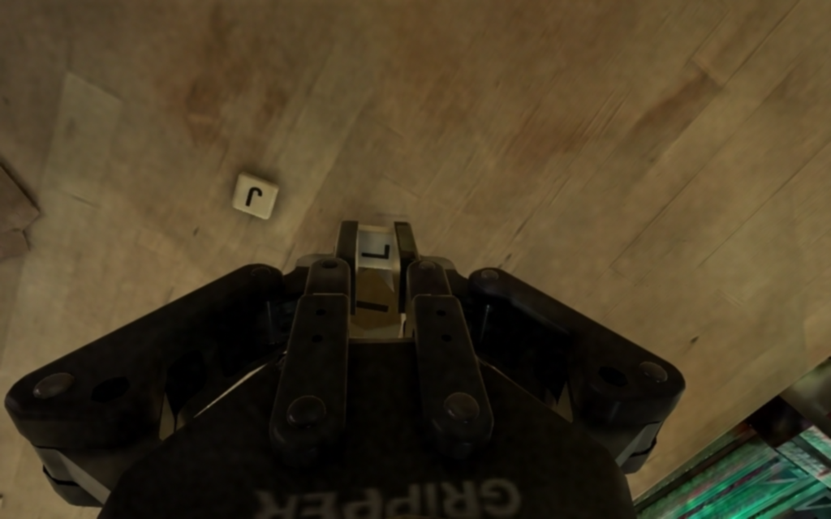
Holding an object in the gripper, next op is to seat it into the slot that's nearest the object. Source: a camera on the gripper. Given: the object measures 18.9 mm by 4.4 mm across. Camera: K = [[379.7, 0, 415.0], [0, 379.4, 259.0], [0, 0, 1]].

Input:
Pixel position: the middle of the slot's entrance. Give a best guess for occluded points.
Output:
[367, 305]

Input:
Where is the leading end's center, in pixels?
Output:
[376, 266]

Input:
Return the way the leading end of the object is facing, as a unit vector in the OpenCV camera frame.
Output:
[-0.09, 0.80, 0.59]

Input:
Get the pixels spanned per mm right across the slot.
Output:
2.1

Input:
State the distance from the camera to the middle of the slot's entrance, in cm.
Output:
18.2 cm

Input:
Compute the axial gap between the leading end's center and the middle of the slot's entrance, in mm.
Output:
24.0

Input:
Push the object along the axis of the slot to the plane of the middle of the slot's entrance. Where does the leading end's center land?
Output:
[366, 311]

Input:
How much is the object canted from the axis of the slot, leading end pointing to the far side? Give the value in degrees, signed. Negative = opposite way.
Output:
11

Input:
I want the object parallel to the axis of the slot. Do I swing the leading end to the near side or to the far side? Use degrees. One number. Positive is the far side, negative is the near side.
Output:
-11

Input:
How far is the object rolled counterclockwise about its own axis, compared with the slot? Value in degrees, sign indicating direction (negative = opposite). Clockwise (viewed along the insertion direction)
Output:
-3

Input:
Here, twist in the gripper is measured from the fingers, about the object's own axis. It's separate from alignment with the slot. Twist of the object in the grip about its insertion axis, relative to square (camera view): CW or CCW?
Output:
CW

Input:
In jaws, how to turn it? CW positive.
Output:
-7°

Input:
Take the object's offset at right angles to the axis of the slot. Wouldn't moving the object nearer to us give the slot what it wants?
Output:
No
